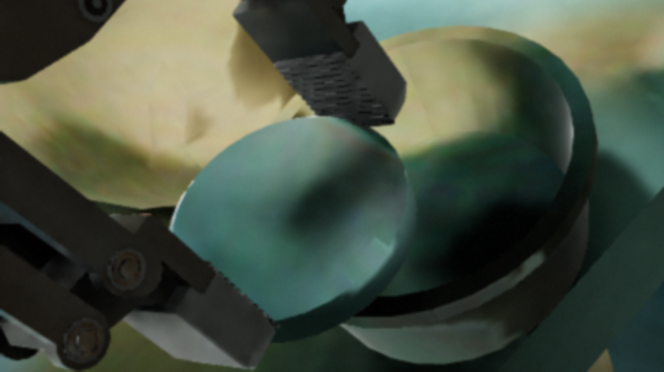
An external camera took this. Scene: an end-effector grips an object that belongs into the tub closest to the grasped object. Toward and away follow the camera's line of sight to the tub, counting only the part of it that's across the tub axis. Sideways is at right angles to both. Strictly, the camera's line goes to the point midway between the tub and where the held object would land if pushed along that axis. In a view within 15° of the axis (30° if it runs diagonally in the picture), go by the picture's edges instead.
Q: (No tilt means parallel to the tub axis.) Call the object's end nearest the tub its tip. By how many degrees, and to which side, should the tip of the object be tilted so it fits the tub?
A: 3° to the right

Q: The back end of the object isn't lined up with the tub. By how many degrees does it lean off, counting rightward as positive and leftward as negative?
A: +3°

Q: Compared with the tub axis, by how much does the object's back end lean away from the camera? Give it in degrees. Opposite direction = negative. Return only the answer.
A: -1

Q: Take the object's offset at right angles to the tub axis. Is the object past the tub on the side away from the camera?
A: No
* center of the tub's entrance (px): (411, 153)
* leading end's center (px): (303, 238)
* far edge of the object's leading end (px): (267, 165)
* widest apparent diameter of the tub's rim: 328 px
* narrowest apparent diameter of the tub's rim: 237 px
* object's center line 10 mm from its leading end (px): (283, 206)
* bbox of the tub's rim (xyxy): [260, 38, 573, 295]
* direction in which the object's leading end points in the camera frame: [0.21, 0.66, 0.72]
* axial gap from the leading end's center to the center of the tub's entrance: 4.1 mm
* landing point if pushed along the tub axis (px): (311, 250)
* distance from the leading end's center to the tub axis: 27.0 mm
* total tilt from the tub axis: 3 degrees
